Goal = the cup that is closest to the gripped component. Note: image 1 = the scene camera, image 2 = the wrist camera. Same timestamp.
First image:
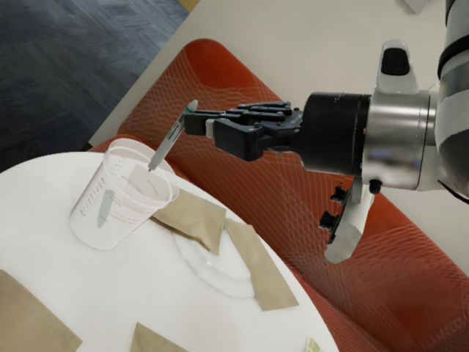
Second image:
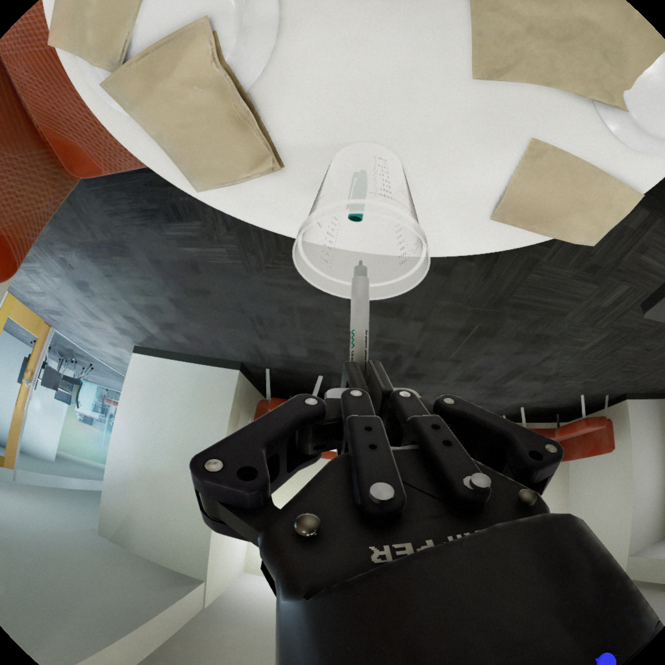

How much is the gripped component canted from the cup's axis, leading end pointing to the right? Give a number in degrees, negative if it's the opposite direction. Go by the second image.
-3

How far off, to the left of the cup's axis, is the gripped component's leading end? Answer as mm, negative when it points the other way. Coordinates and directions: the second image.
+0.3

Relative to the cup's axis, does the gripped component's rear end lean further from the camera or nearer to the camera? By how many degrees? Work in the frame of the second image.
Further, 6 deg

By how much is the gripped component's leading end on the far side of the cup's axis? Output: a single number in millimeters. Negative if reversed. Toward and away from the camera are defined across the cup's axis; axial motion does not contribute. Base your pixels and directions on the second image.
-4.2

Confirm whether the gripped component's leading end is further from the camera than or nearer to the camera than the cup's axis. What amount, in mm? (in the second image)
Nearer, 4.2 mm

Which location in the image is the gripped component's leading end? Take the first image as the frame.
(148, 171)

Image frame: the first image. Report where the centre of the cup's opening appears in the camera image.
(145, 169)

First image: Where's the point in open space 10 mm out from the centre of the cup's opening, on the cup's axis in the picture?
(150, 163)

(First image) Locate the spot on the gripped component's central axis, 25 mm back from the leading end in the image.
(159, 155)

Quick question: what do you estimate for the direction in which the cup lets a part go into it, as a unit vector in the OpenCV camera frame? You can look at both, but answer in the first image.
[-0.65, 0.64, 0.41]

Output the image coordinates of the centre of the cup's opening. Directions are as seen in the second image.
(360, 263)

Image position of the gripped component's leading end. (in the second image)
(360, 260)

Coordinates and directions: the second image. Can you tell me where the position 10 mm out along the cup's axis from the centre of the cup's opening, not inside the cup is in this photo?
(360, 275)

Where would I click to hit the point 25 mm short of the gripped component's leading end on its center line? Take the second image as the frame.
(360, 293)

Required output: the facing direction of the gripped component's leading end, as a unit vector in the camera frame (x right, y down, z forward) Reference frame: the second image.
[0.05, -0.94, 0.33]

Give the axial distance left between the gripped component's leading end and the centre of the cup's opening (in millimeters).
0.4 mm

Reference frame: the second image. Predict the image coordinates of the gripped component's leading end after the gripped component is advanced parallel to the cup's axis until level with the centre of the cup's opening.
(360, 259)

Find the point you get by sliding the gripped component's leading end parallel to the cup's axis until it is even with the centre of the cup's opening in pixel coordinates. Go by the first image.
(148, 171)

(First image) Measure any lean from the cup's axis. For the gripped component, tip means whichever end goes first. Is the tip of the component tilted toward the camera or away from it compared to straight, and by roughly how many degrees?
Away from the camera, 3°

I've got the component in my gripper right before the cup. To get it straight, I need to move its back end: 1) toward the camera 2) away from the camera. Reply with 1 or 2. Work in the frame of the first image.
2

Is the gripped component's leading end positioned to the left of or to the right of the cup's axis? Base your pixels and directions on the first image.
Right

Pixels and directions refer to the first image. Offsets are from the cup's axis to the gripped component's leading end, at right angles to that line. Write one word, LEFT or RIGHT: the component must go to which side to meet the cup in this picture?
LEFT
